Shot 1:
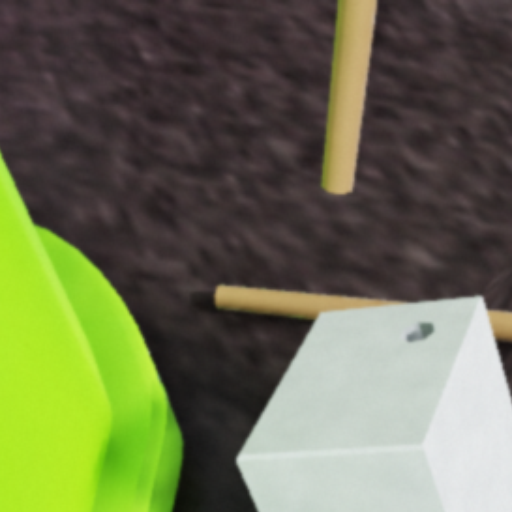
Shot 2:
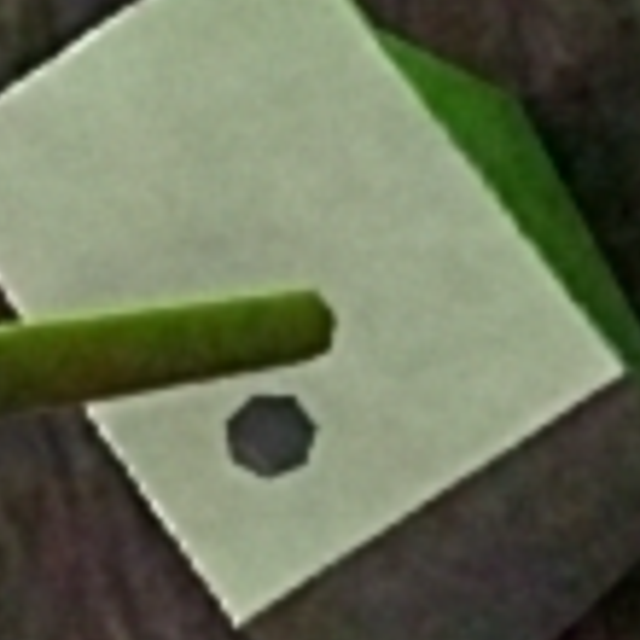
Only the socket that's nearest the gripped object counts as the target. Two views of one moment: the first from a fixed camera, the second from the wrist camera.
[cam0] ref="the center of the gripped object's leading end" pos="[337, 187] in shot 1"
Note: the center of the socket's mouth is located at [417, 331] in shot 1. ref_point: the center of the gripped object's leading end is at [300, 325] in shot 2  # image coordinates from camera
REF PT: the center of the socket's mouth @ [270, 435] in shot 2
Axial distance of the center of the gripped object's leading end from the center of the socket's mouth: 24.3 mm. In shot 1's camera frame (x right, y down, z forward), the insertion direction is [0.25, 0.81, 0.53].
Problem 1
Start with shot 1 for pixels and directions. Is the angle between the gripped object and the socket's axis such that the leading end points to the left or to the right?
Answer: left
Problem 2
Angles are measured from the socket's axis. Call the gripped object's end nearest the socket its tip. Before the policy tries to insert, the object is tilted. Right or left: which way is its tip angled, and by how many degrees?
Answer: Left, 22 degrees
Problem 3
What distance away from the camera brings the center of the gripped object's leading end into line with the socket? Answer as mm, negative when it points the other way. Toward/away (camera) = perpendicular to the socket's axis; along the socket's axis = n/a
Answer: -5.0
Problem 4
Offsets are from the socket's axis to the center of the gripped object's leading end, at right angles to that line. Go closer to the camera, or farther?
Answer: Closer.
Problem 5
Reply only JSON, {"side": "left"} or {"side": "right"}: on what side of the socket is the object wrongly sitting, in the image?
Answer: {"side": "left"}
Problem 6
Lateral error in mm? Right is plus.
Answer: -4.7 mm
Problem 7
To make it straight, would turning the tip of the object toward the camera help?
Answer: Yes
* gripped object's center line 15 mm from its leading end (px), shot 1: [348, 89]
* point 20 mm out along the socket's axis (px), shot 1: [380, 216]
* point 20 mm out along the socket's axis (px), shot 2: [199, 367]
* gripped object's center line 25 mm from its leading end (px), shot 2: [83, 359]
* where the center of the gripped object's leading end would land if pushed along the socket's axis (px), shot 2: [381, 410]
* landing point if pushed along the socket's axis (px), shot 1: [383, 326]
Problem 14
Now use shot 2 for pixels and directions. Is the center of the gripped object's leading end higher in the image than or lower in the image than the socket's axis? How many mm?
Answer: higher, 0.8 mm
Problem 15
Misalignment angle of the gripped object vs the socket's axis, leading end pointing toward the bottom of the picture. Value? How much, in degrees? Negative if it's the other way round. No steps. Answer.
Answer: -14
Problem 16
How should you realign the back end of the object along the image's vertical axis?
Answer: Tilt it up
